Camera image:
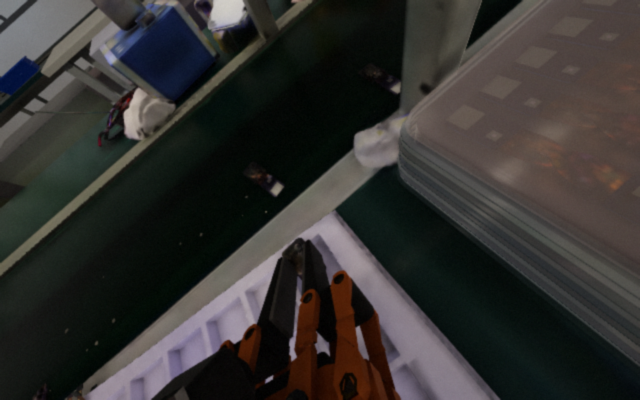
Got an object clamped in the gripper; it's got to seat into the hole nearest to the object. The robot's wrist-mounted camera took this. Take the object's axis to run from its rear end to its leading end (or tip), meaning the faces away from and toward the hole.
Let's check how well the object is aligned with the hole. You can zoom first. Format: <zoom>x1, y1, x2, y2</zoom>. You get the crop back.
<zoom>230, 220, 380, 370</zoom>
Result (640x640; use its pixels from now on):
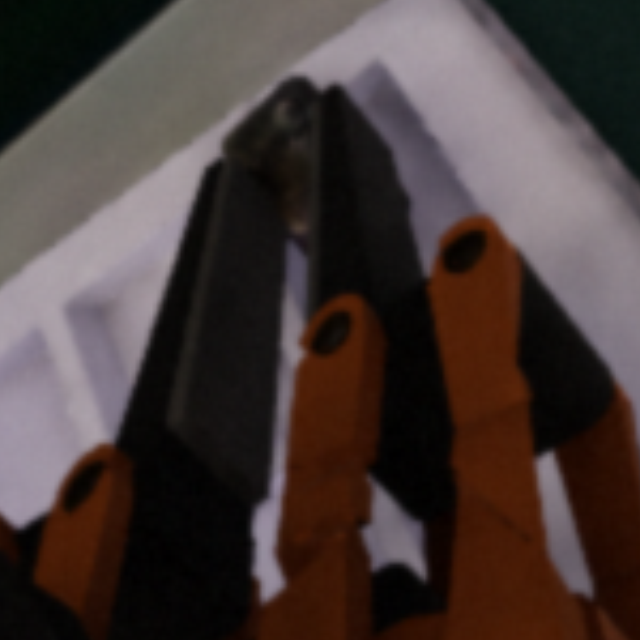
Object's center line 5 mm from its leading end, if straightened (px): (306, 172)
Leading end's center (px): (315, 174)
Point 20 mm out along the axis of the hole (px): (327, 209)
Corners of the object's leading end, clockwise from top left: (216, 144), (299, 66), (419, 206), (331, 284)
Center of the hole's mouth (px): (361, 213)
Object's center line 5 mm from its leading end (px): (309, 180)
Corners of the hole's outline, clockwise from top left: (229, 173), (379, 55), (516, 261), (340, 395)

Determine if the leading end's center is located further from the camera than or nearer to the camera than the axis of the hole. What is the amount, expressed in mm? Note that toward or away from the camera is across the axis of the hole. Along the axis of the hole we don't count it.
Further, 7.2 mm

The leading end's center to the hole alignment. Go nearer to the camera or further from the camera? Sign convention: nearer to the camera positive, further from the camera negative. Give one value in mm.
7.2

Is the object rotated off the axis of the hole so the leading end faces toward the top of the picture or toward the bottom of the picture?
Up

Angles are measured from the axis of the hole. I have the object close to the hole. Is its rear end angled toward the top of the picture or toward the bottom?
Bottom

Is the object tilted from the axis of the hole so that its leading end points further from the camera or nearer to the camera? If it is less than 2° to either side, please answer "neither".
Further
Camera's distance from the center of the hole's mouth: 19.5 cm

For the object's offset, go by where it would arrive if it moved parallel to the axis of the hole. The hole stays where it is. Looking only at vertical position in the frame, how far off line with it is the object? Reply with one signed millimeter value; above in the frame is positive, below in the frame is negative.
+6.6 mm
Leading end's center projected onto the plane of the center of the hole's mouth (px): (338, 179)

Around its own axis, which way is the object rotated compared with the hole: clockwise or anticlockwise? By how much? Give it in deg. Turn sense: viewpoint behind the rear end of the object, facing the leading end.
Anticlockwise, 4.0°

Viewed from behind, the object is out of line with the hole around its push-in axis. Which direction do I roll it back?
Clockwise

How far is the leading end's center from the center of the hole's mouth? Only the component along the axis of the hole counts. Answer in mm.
Unclear from this far: roughly 0 to 17 mm. A closer look would settle it.
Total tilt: 21.3°
